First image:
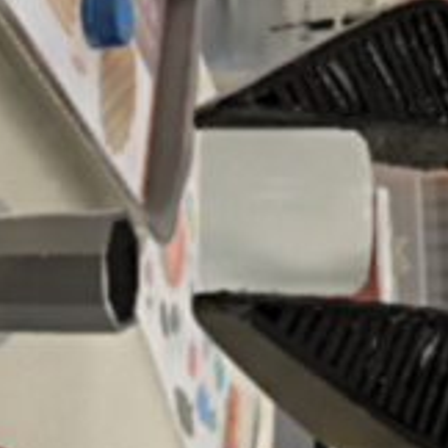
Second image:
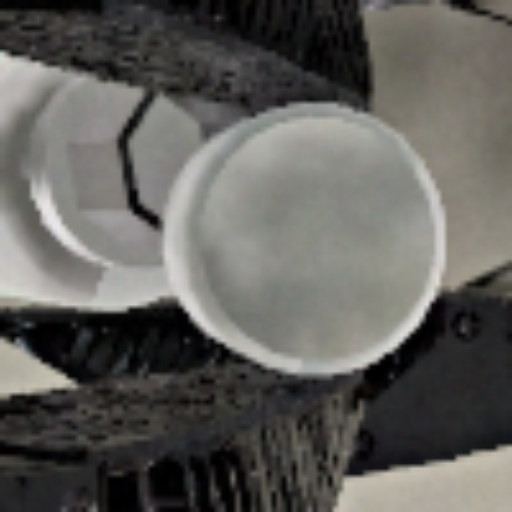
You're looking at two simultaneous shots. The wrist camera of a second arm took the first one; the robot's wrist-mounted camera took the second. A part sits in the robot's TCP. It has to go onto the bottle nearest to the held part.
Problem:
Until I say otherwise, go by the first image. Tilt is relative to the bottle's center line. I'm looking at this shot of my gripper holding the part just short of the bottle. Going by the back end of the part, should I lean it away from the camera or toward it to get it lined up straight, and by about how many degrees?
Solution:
Toward the camera, 12.6°

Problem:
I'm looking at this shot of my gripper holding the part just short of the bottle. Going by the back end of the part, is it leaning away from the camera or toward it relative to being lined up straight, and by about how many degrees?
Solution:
Away from the camera, 12.6°

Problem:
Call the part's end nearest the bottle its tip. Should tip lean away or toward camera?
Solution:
away

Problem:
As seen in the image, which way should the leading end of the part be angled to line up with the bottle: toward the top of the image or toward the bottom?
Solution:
bottom

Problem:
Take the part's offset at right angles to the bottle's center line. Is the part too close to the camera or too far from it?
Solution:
Too close

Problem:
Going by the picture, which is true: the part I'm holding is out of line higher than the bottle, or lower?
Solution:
higher

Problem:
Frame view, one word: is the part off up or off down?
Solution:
up

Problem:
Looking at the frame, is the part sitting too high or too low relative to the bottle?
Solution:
Too high
